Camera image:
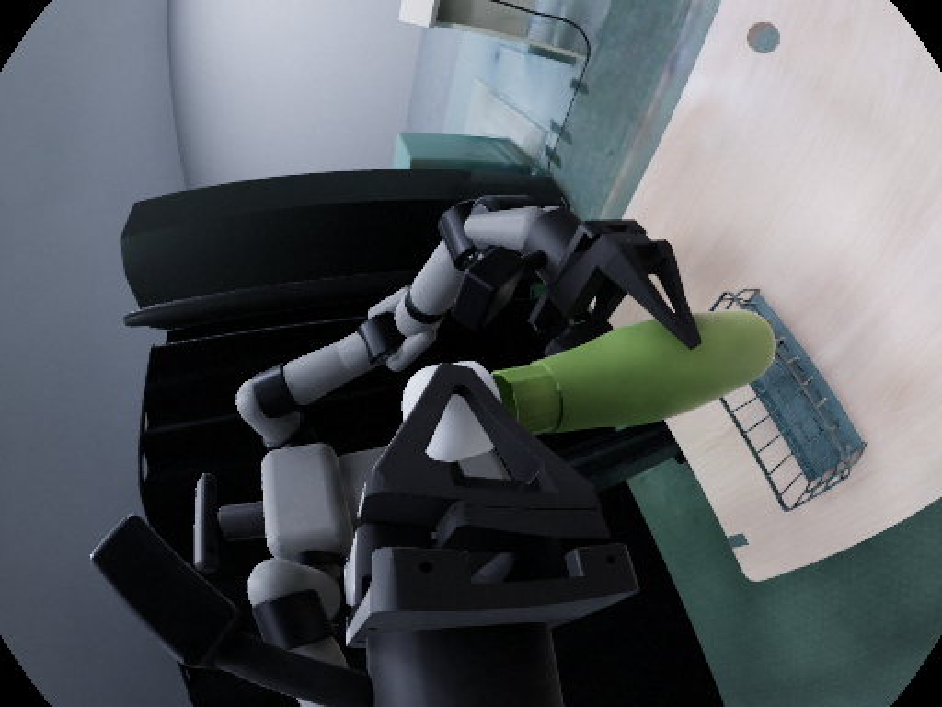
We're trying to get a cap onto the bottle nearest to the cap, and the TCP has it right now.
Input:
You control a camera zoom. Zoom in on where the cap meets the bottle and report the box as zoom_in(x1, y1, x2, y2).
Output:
zoom_in(390, 340, 580, 530)
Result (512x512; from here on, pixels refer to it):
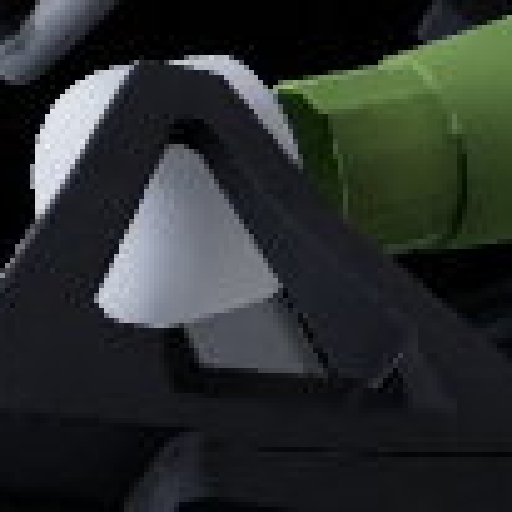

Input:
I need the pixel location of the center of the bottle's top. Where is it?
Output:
(299,178)

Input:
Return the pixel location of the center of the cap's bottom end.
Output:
(226,179)

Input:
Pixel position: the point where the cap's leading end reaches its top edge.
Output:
(200,57)

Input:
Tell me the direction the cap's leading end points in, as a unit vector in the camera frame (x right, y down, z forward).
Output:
[0.81, -0.09, 0.58]

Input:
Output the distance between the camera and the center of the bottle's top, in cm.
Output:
19.6 cm

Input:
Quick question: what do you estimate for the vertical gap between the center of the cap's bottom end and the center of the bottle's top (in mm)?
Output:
19.6 mm

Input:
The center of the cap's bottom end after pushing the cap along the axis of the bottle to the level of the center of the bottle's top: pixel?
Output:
(326,158)

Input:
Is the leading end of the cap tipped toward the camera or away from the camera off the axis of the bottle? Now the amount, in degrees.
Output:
Away, 14 degrees

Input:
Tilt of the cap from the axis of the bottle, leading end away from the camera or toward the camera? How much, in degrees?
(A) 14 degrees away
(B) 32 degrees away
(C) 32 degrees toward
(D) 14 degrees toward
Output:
A

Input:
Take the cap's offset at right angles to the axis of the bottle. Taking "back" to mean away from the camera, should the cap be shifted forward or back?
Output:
back

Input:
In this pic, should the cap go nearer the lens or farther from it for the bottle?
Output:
Farther

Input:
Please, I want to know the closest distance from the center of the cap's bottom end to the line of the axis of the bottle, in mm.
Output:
13.2 mm
